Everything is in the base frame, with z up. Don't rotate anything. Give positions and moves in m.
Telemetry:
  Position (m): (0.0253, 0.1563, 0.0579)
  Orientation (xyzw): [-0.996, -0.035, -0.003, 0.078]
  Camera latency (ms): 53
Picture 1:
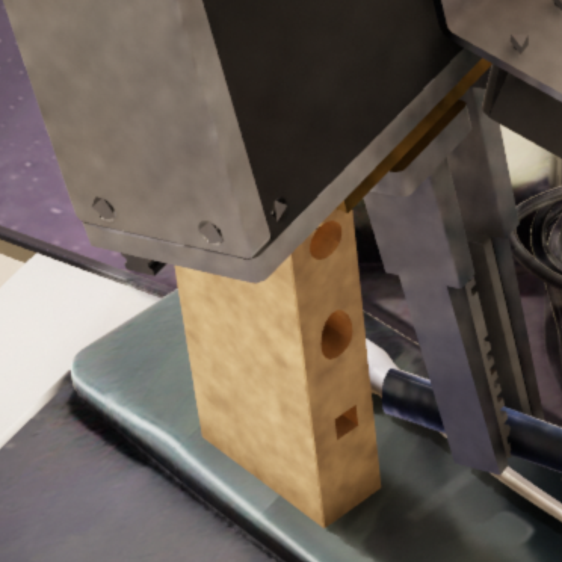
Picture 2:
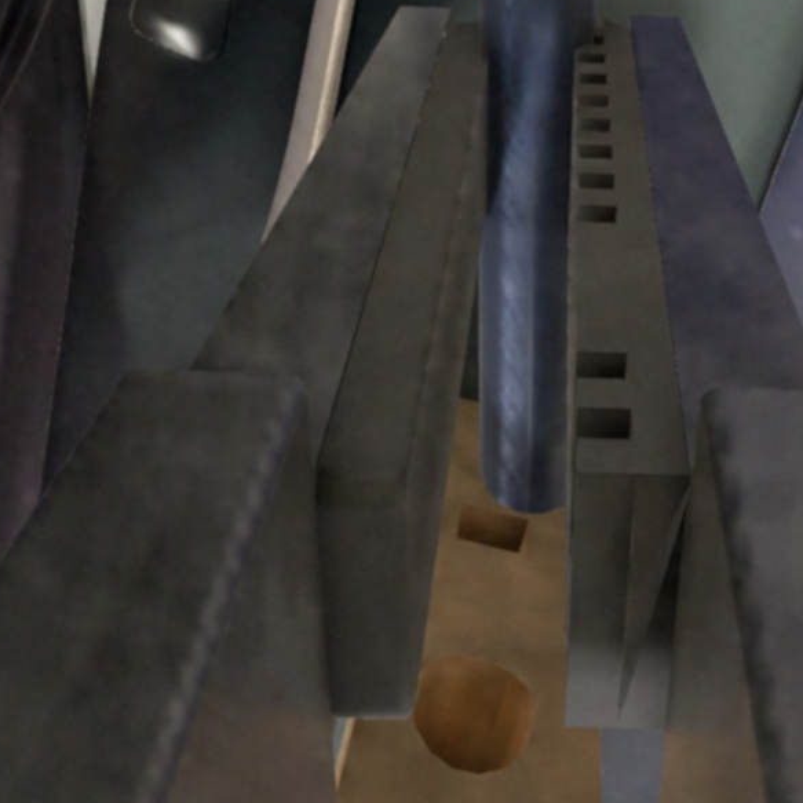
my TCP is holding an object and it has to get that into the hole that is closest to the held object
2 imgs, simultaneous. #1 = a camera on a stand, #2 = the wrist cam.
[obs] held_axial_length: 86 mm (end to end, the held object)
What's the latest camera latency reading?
53 ms
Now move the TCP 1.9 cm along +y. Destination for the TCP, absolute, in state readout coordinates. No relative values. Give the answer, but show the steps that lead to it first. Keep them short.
Now at (0.0253, 0.1563, 0.0579)
Move by (0.0000, 0.0190, 0.0000)
x: 0.0253 + 0.0000 = 0.0253
y: 0.1563 + 0.0190 = 0.1753
z: 0.0579 + 0.0000 = 0.0579
Answer: (0.0253, 0.1753, 0.0579)
